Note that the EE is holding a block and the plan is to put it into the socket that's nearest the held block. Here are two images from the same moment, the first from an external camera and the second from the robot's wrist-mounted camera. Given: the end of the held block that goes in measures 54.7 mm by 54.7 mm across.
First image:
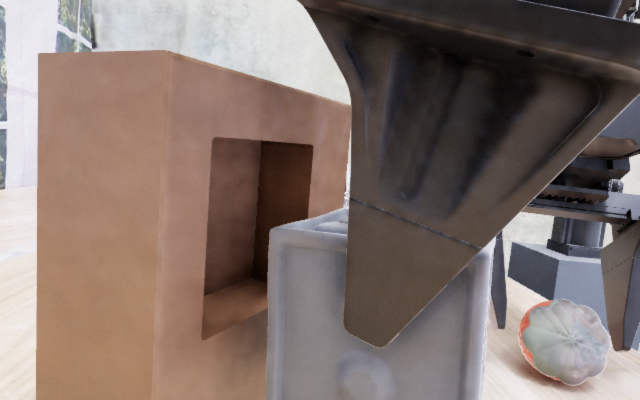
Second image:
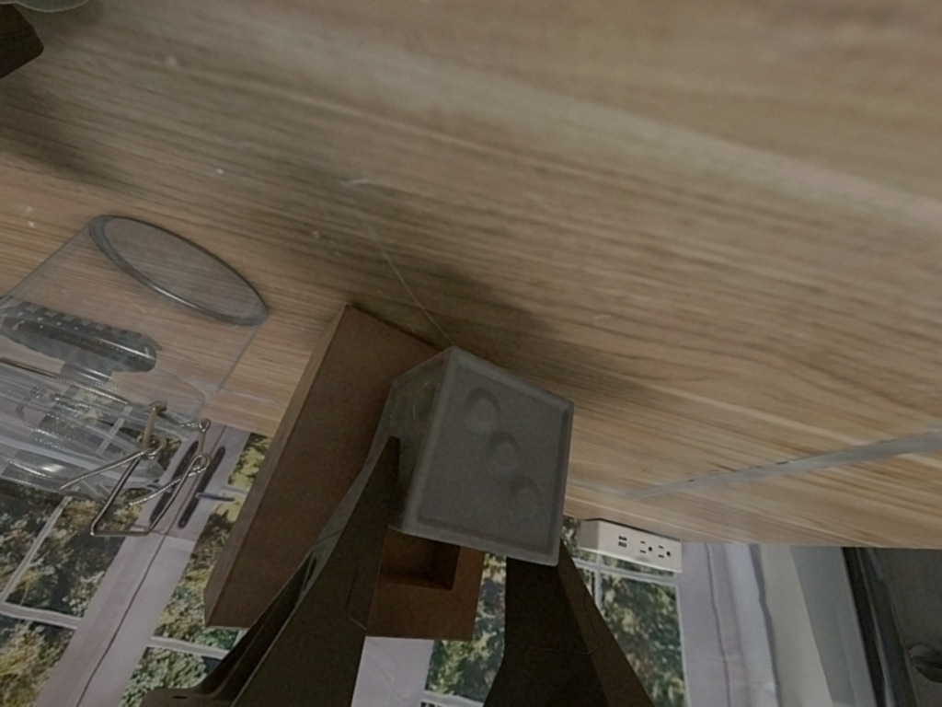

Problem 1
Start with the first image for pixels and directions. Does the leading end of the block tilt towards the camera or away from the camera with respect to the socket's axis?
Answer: Towards
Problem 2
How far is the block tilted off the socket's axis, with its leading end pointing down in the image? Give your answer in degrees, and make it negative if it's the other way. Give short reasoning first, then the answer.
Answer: Leading end at (306, 298)
50 mm back along its center line: (467, 326)
If it were straight, that would be at (465, 340)
The difference has a component of 13.0 px up in the image
At about 3.67 px/mm, that's 13.0 / 3.67 = 3.5 mm
Its back end leans asin(3.5 / 50) = 4° that way, so its leading end points down in the image
Final answer: +4
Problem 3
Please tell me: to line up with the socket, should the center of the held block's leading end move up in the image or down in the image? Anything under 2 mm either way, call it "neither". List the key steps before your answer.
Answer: Leading end at (306, 298), socket at (265, 228)
Gap along the axis ≈ 13.6 mm
Pushed straight in, it lands at (271, 289)
Its miss has a component of 58.0 px down in the image
Scale that way ≈ 3.07 px/mm
Offset = 58.0 / 3.07 = 18.9 mm
Final answer: Up
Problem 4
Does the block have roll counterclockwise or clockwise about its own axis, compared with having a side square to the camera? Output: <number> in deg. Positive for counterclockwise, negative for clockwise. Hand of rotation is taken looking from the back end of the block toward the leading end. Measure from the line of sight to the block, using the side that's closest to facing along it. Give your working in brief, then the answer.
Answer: Across its leading end, its midline runs from (303, 378) to (309, 215)
Square to the camera, that would run from (291, 386) to (320, 217)
So it's rolled about 20° counterclockwise
Final answer: +20
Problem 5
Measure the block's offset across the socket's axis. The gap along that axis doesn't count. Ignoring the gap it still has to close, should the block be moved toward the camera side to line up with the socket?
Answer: Yes
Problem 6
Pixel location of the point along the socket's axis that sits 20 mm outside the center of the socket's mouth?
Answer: (321, 239)
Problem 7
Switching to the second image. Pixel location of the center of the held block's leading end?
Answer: (431, 457)
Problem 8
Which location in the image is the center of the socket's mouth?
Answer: (415, 511)
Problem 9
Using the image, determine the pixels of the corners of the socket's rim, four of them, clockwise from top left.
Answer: (378, 431), (475, 465), (452, 590), (332, 575)
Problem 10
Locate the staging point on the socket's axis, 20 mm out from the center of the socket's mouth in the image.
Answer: (438, 514)
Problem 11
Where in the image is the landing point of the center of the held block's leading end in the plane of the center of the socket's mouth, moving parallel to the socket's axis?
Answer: (416, 458)
